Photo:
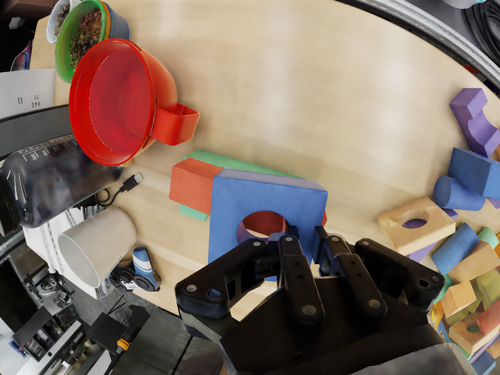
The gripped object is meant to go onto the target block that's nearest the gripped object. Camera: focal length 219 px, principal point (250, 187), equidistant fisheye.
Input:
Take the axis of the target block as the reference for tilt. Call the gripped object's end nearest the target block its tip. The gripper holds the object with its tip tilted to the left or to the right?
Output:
The tip is tilted to the left.
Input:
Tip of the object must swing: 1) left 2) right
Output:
2
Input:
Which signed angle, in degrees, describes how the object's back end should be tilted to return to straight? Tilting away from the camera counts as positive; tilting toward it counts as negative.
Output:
+10°
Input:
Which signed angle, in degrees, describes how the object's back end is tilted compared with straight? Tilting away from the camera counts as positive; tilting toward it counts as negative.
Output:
-10°
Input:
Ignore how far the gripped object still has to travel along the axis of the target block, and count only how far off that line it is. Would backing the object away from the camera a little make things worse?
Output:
No
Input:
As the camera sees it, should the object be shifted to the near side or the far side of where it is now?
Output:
the far side
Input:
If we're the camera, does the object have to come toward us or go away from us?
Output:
away from us
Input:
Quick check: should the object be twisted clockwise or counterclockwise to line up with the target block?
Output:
clockwise
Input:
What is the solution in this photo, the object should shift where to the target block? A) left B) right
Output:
A
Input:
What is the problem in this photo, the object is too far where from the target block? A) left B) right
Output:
B
